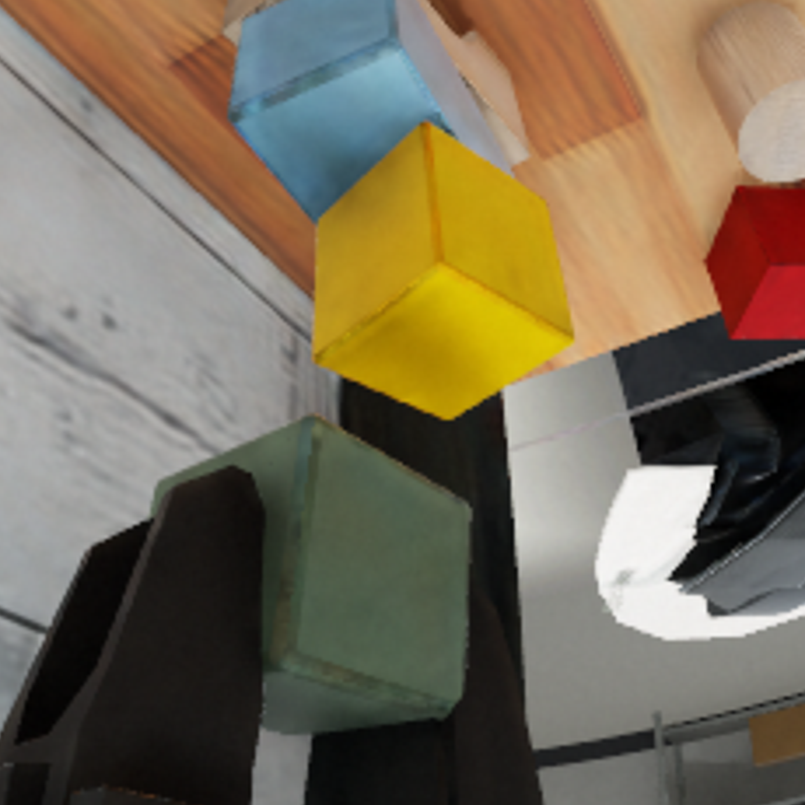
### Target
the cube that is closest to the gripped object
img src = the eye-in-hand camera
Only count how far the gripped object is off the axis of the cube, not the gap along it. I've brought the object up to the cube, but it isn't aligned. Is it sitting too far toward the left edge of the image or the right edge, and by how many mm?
The left edge, 18 mm
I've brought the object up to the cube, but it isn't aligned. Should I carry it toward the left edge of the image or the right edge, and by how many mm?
The right edge, 18 mm
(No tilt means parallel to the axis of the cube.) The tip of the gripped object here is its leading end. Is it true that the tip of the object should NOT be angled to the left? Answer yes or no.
no
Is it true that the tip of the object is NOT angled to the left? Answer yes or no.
yes
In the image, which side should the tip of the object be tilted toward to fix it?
Left
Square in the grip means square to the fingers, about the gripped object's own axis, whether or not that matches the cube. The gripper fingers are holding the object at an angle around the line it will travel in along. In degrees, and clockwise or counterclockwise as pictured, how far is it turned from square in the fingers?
6 degrees, clockwise
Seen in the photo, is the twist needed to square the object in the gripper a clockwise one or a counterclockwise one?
It's a counterclockwise twist.
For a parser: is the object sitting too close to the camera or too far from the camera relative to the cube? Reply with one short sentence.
It is too close to the camera.
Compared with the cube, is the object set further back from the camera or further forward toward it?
Further forward
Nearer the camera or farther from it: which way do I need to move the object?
Farther from it.
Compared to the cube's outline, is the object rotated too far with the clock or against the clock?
with
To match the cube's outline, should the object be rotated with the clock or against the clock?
against
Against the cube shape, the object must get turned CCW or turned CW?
CCW
